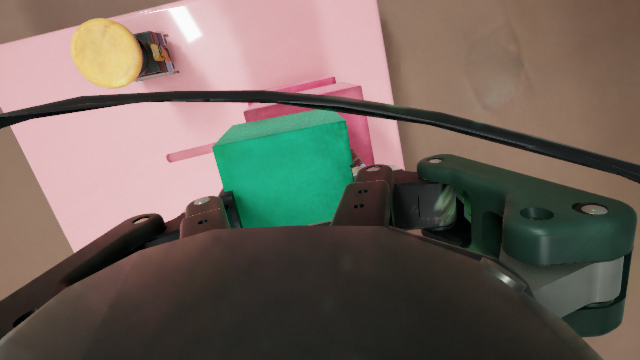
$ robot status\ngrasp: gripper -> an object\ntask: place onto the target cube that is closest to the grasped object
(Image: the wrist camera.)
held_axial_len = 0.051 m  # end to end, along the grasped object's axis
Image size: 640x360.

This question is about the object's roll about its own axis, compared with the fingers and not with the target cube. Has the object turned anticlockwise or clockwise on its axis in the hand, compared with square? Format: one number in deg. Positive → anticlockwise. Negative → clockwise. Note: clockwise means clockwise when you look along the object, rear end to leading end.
-1
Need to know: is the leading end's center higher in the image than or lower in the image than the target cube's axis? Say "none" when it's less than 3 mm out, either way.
none
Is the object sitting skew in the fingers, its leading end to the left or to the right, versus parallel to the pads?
left
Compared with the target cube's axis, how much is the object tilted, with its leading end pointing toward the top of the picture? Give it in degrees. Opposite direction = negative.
0
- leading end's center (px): [291, 162]
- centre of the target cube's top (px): [315, 156]
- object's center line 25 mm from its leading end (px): [292, 177]
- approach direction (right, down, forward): [-0.08, -0.29, 0.95]
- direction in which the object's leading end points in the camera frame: [-0.09, -0.29, 0.95]
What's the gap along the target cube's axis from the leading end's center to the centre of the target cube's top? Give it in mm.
Hard to tell from nearly end-on: about 0 to 9 mm. A look from the side would settle it.
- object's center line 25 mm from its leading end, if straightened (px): [291, 176]
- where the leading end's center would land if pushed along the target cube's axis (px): [291, 161]
